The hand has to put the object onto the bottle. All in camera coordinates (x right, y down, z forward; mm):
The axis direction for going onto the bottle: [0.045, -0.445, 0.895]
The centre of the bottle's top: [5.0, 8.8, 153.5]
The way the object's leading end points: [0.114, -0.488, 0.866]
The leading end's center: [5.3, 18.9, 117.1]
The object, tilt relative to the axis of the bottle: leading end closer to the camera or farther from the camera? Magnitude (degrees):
closer, 3°
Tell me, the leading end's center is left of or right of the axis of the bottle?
right
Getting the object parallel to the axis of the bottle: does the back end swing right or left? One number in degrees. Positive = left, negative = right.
-4
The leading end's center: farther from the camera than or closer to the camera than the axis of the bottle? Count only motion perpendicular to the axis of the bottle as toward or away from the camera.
closer
